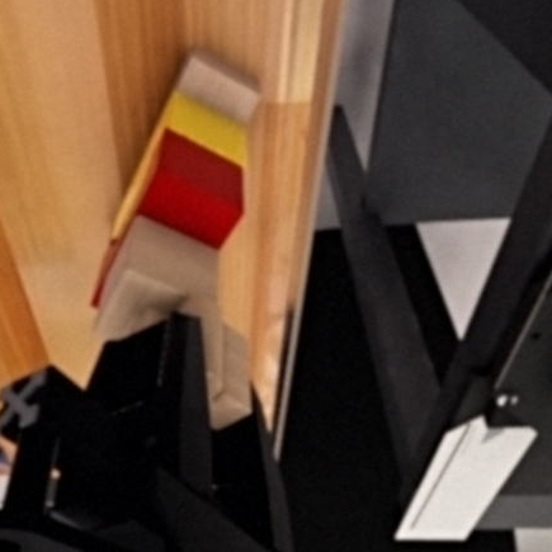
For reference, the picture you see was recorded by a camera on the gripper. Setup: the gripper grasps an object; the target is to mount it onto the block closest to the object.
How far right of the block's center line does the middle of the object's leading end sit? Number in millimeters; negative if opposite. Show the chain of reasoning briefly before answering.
Leading end at (190, 332), block at (153, 323)
Gap along the axis ≈ 3.2 mm
Pushed straight on, it lands at (190, 324)
Its miss has a component of 37.4 px right
Scale that way ≈ 3.39 px/mm
Offset = 37.4 / 3.39 = 11.0 mm
So: 11.0
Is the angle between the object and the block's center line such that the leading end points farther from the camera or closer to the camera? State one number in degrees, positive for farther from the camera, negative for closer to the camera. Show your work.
Leading end at (190, 332)
10 mm back along its center line: (188, 359)
If it were straight, that would be at (188, 358)
The difference has a component of 1.0 px farther from the camera
At about 2.41 px/mm, that's 1.0 / 2.41 = 0.4 mm
Its rear end leans asin(0.4 / 10) = 2° that way, so its leading end points closer to the camera
So: -2
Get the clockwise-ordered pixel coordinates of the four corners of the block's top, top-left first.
(124, 271), (219, 309), (177, 367), (90, 337)
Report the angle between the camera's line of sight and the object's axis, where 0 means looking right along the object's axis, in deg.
48°
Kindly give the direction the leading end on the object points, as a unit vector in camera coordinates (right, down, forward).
[0.04, -0.77, 0.64]
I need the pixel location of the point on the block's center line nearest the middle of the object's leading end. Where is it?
(152, 331)
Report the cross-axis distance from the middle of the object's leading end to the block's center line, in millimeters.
11.1 mm
